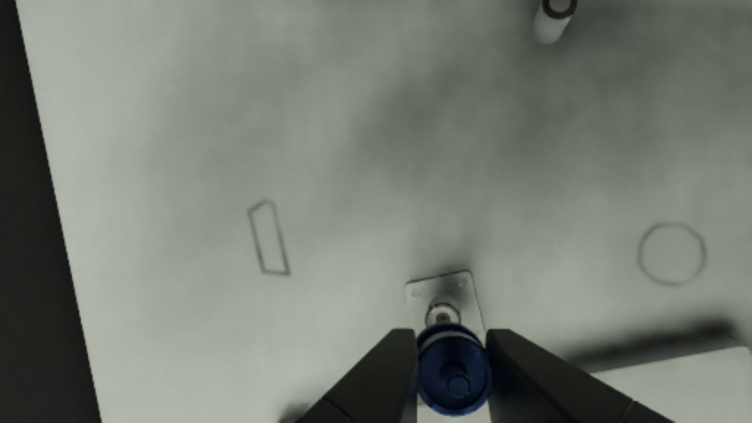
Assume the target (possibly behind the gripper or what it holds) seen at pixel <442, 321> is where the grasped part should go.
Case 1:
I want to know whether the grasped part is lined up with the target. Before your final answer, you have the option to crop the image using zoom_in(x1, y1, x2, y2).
zoom_in(360, 273, 510, 423)
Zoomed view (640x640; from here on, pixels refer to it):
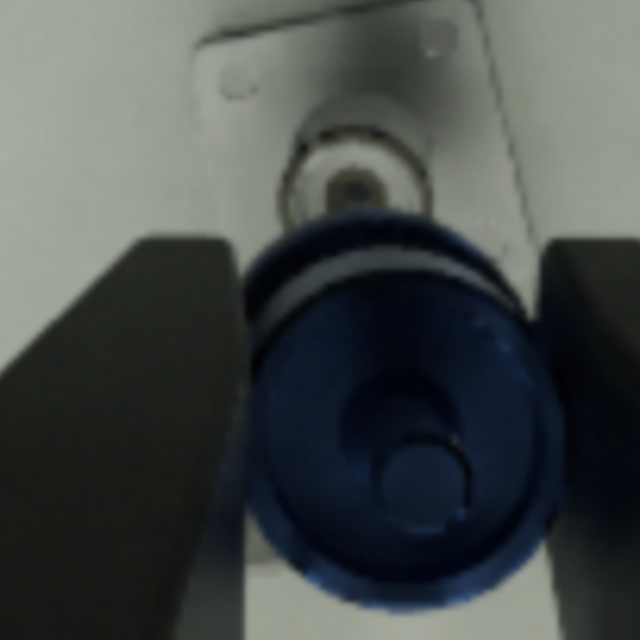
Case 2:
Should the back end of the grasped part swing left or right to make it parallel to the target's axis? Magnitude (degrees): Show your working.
Leading end at [372, 367]
20 mm back along its center line: [417, 470]
If it were straight, that would be at [362, 498]
The difference has a component of 55.4 px right
At about 27.17 px/mm, that's 55.4 / 27.17 = 2.0 mm
Its back end leans asin(2.0 / 20) = 6° that way, so its leading end points left
Answer: Left, 6°
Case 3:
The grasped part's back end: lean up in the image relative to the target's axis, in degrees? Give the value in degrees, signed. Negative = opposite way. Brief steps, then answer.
Leading end at [372, 367]
20 mm back along its center line: [417, 470]
If it were straight, that would be at [362, 498]
The difference has a component of 28.6 px up in the image
At about 27.01 px/mm, that's 28.6 / 27.01 = 1.1 mm
Its back end leans asin(1.1 / 20) = 3° that way, so its leading end points down in the image
Answer: 3
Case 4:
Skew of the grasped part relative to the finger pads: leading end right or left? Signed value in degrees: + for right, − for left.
1
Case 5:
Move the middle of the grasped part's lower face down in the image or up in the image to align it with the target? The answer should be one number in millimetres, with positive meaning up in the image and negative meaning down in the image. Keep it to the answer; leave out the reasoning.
3.5
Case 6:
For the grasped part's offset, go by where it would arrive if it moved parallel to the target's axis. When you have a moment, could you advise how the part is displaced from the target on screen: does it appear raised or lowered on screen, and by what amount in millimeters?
Lowered, 3.5 mm
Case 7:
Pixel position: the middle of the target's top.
[354, 205]
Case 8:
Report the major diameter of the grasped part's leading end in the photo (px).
327 px
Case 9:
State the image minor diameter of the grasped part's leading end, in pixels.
319 px
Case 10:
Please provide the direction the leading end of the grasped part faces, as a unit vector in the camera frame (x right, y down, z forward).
[0.04, 0.06, 1.00]
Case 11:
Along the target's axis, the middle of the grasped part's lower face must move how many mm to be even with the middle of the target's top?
Hard to tell when looking along the axis: about 13 to 27 mm. A look from the side would settle it.
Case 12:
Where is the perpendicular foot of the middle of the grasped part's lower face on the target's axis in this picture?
[342, 290]
